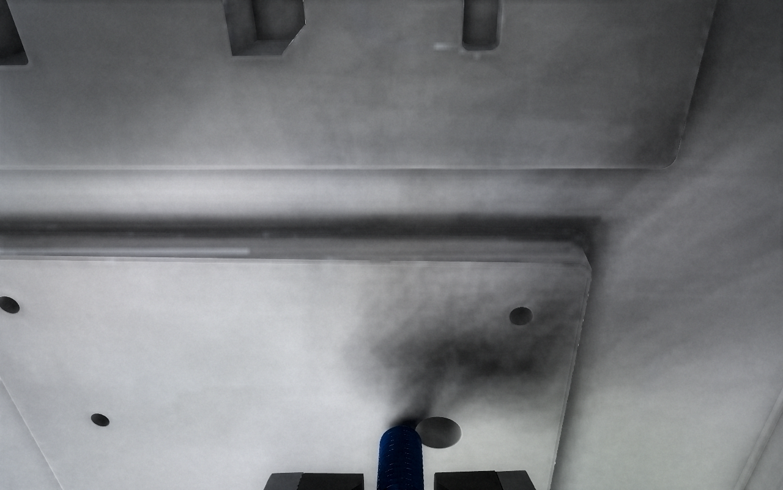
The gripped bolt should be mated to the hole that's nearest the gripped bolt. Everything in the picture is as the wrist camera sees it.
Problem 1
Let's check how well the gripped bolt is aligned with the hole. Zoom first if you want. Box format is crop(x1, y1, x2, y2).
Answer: crop(320, 310, 500, 490)
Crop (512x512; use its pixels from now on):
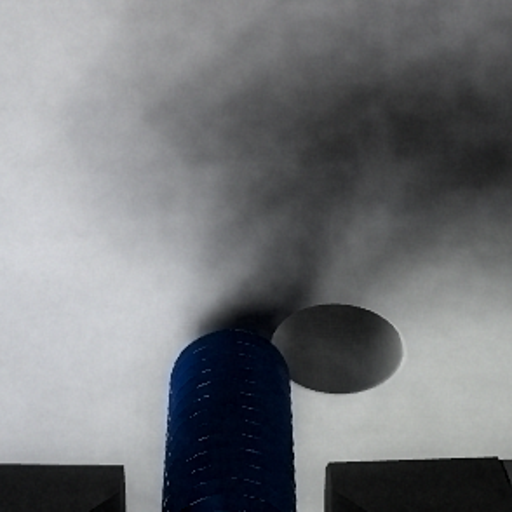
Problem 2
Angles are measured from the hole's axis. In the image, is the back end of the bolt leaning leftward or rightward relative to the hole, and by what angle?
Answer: Rightward, 3°
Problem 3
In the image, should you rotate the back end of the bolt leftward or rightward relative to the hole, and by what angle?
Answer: Leftward, 3°
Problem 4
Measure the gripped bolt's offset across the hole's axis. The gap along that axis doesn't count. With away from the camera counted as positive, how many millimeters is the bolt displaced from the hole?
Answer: 1 mm
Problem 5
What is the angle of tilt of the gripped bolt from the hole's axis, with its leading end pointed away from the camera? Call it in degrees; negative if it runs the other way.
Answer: +15
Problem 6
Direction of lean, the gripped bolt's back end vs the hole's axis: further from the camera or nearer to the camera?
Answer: Nearer
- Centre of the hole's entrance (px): (337, 351)
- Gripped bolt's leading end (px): (230, 375)
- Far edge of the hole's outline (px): (334, 394)
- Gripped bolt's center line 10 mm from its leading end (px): (229, 478)
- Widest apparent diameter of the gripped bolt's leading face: 119 px
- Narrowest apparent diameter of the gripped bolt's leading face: 102 px
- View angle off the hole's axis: 50°
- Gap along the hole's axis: 2 mm
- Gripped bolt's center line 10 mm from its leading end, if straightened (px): (220, 508)
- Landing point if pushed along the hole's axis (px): (231, 351)
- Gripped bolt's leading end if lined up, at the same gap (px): (337, 375)
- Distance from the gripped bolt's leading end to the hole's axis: 7 mm
